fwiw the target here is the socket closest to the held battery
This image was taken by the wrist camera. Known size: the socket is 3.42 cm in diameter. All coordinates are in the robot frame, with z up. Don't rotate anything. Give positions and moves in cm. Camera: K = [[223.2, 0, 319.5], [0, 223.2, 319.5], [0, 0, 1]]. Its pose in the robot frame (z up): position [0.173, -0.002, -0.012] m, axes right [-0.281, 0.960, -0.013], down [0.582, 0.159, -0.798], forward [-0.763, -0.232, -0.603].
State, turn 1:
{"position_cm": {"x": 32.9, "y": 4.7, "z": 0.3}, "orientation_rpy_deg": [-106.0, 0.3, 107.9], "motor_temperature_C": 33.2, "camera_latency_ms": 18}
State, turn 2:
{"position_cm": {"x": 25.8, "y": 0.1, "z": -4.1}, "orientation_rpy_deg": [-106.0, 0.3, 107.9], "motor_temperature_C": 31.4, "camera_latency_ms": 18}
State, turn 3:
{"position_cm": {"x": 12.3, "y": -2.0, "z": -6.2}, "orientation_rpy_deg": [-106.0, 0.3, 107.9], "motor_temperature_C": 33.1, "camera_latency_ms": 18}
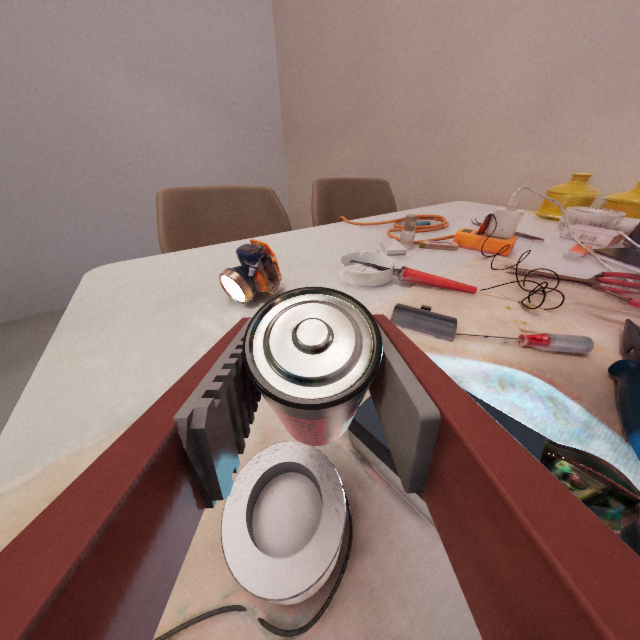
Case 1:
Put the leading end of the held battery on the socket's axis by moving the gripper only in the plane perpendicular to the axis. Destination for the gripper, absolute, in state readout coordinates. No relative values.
{"x": 15.1, "y": -2.8, "z": -6.2}

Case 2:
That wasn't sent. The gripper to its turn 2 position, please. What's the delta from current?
{"x": 13.5, "y": 2.1, "z": 2.1}

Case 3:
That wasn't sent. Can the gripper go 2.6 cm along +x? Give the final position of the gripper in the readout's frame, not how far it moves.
{"x": 14.9, "y": -2.0, "z": -6.2}

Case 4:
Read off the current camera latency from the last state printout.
18 ms
